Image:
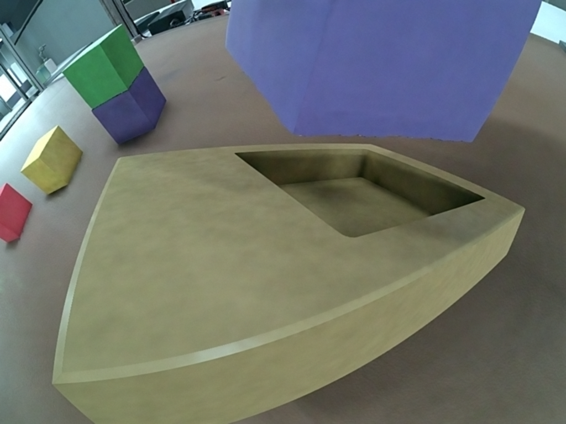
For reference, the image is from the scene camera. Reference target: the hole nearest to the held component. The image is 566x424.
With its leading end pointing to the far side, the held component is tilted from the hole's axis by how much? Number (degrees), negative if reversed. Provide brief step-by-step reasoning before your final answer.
If it were straight, the held component would be seen about 94° from end-on
It's seen about 74° from end-on
Its rear end leans 94 - 74 = 20° to the near side, so its leading end points to the far side
Answer: 20
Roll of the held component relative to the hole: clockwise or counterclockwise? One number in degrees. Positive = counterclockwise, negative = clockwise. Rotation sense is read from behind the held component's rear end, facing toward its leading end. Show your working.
Across its leading end, its midline runs from [244, 76] to [412, 95]
Matched to the hole, that would run from [246, 78] to [410, 93]
So it's rolled about 3° clockwise
Answer: -3
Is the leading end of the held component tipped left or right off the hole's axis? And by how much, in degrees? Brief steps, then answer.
Leading end at [347, 83]
20 mm back along its center line: [368, 19]
If it were straight, that would be at [352, 19]
The difference has a component of 16.4 px right
At about 3.66 px/mm, that's 16.4 / 3.66 = 4.5 mm
Its rear end leans asin(4.5 / 20) = 13° that way, so its leading end points left
Answer: left, 13°
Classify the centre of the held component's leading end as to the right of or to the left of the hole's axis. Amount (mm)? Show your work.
Leading end at [347, 83], hole at [361, 171]
Gap along the axis ≈ 26.4 mm
Pushed straight in, it lands at [336, 170]
Its miss has a component of 24.9 px left
Scale that way ≈ 3.19 px/mm
Offset = 24.9 / 3.19 = 7.8 mm
Answer: left, 7.8 mm
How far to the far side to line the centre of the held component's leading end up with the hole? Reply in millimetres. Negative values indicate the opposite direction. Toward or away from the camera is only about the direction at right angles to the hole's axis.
3.5
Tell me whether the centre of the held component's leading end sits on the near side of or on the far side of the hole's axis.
near side
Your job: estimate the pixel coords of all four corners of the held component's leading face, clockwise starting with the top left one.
[223, 48], [367, 65], [472, 144], [289, 140]
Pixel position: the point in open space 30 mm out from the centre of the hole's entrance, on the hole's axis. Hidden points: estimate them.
[374, 76]
